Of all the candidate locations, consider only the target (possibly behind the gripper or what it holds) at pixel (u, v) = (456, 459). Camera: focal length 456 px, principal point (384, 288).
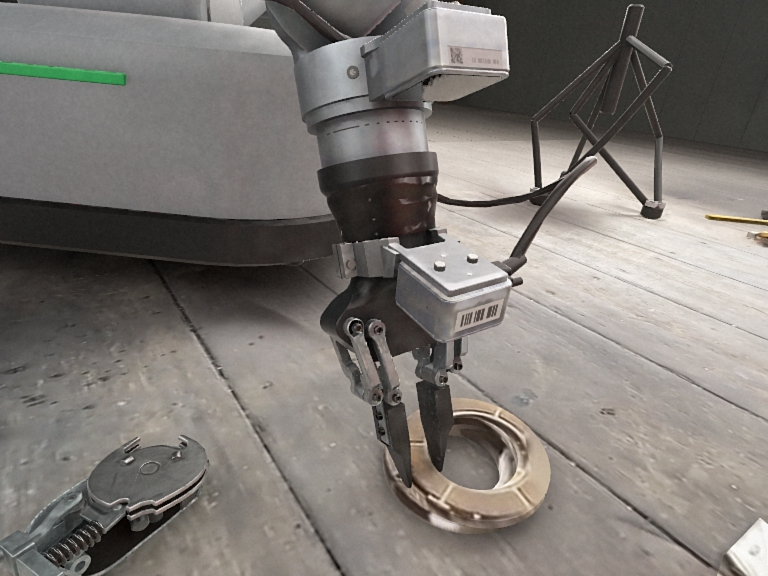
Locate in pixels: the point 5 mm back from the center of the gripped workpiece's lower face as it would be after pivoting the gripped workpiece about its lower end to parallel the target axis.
(471, 452)

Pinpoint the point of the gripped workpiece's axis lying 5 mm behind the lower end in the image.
(471, 452)

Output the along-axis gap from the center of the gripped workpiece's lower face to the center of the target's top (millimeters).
5.5 mm

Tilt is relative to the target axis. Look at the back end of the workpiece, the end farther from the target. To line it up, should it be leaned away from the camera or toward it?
Away

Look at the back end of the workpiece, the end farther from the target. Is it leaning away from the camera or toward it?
Toward it

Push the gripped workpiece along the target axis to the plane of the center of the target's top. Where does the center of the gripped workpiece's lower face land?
(469, 463)

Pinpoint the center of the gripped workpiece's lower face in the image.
(470, 457)

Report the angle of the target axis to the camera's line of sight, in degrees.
45 degrees

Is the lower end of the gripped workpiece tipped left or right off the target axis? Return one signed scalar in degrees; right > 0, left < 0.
0

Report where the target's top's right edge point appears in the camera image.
(533, 482)

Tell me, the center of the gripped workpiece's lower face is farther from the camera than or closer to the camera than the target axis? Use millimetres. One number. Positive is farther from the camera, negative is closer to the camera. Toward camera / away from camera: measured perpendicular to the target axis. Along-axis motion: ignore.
-0.2

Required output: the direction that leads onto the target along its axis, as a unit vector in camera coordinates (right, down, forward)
[-0.08, 0.90, 0.43]

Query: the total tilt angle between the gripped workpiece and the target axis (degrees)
4 degrees
